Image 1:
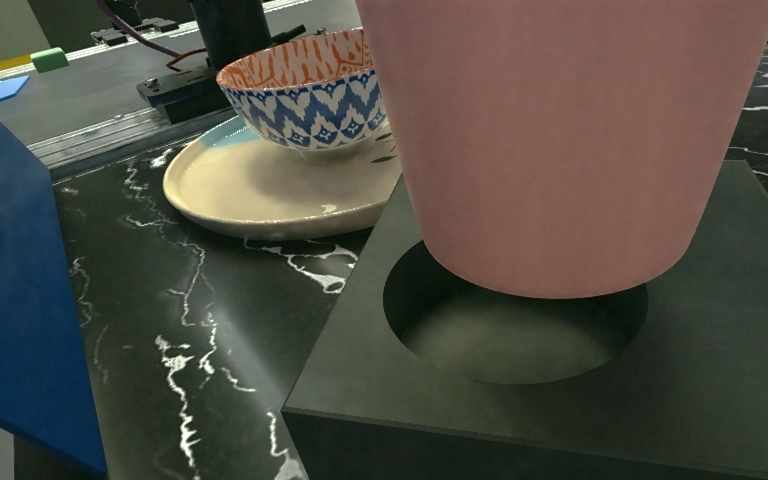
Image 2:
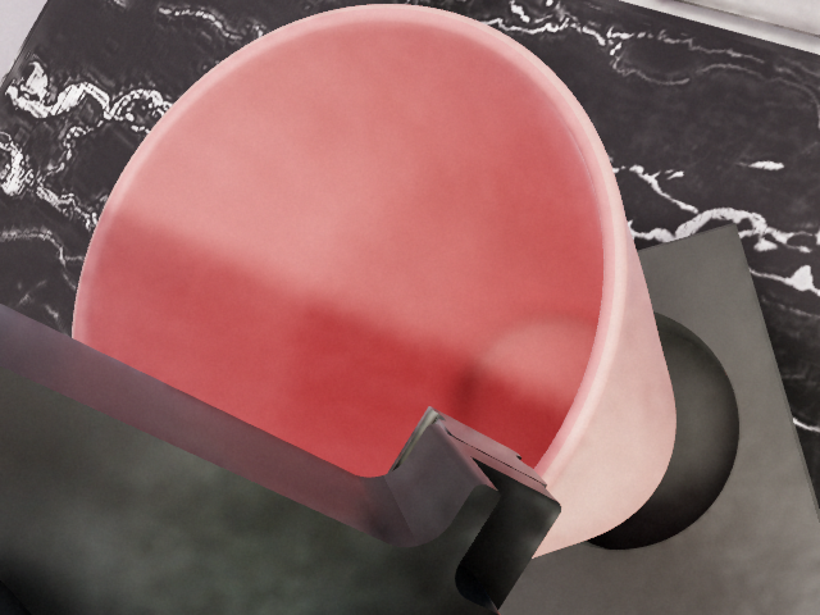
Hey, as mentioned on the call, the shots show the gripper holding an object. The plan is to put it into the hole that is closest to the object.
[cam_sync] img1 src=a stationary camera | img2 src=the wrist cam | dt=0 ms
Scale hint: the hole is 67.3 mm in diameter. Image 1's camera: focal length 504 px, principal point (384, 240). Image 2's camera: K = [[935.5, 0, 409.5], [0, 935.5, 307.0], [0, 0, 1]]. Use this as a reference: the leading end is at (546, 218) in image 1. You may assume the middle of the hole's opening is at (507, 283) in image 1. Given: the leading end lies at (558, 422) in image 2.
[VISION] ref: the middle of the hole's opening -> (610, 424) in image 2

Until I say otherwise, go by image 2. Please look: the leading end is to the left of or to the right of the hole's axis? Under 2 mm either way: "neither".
Left
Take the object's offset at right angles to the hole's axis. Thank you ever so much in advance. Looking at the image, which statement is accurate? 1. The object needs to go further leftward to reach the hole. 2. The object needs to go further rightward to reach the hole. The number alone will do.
2
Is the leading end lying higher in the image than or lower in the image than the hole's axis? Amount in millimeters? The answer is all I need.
Lower, 2 mm
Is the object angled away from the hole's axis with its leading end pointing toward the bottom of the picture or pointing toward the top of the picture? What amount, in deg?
0°
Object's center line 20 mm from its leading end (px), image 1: (547, 140)
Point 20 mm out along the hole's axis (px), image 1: (504, 219)
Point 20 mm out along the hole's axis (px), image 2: (594, 412)
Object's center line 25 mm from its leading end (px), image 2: (530, 406)
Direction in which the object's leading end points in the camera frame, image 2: [0.40, 0.26, 0.88]
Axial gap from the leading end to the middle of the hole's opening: 20 mm
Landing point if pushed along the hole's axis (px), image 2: (577, 433)
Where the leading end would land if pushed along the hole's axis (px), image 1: (545, 284)
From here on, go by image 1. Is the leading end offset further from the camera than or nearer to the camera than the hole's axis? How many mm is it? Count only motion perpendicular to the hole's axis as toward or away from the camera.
0 mm
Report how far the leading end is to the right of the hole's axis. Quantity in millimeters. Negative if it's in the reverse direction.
10
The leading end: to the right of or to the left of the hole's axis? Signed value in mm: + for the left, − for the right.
-10
